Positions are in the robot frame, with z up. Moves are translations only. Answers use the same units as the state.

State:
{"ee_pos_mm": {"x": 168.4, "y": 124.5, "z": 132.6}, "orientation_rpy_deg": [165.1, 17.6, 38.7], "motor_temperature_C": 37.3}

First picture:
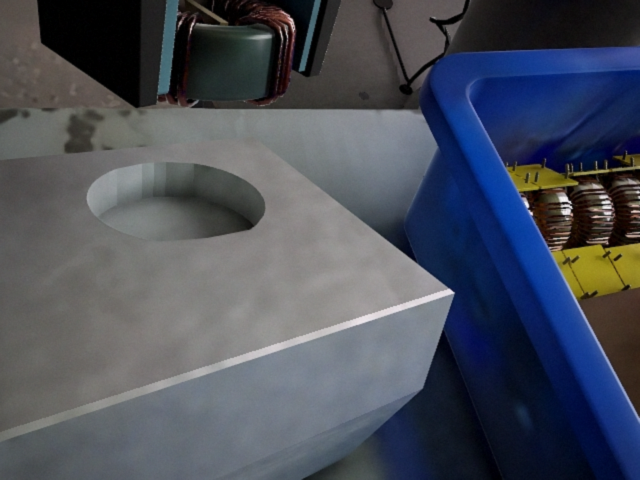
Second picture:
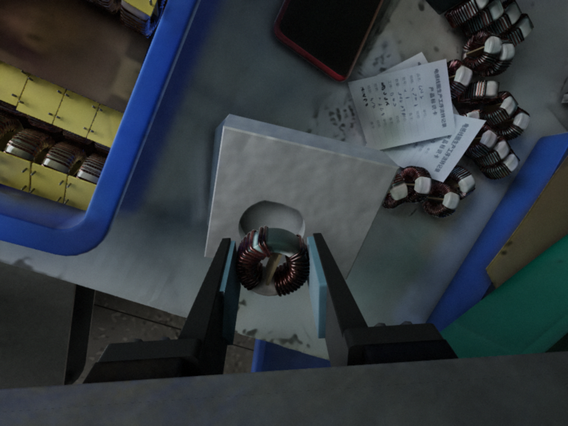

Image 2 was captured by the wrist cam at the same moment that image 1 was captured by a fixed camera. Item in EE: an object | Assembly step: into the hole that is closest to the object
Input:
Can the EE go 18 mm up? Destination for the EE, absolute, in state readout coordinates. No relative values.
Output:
{"x": 168.4, "y": 124.5, "z": 150.6}
